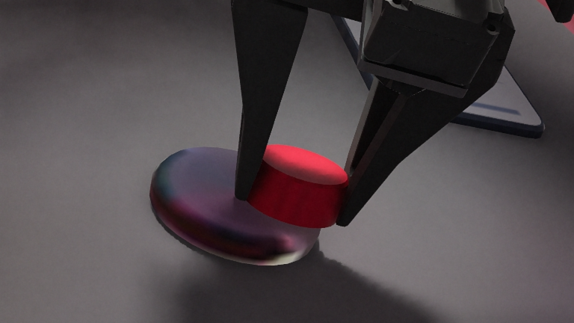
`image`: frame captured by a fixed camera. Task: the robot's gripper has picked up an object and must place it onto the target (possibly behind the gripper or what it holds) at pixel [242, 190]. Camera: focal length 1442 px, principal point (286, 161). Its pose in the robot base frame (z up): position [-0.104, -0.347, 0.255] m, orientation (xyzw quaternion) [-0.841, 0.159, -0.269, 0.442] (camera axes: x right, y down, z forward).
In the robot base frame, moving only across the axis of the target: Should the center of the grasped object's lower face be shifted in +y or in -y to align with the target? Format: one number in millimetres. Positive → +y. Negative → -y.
14.7

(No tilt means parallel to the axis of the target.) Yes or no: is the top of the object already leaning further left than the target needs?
yes

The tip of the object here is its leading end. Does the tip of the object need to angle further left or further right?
Further left

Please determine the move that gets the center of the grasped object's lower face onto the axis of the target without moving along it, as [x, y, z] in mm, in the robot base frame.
[-7.3, 14.7, 0.0]

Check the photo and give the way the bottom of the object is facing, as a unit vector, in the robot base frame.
[-0.07, -0.14, -0.99]

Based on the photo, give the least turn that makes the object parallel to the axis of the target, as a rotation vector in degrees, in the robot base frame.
[8, -4, 0]

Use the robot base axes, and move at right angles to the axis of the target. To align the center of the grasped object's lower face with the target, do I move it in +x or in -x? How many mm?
7.3 mm -x

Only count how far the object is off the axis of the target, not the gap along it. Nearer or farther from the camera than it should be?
nearer

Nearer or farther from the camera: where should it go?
farther

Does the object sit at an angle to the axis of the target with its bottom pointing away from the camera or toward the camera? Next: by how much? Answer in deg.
9° toward

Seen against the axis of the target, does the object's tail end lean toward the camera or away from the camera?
Away

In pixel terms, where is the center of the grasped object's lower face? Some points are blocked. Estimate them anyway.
(289, 205)

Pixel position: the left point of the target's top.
(165, 161)

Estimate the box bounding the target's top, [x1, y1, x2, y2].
[163, 145, 318, 238]

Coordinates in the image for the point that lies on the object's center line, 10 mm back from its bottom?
(299, 176)

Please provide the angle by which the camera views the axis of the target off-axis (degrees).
61

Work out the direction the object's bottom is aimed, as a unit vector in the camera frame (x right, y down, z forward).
[-0.29, 0.90, 0.32]

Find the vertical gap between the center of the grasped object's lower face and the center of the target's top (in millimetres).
4.1

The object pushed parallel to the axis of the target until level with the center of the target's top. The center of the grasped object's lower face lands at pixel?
(285, 216)
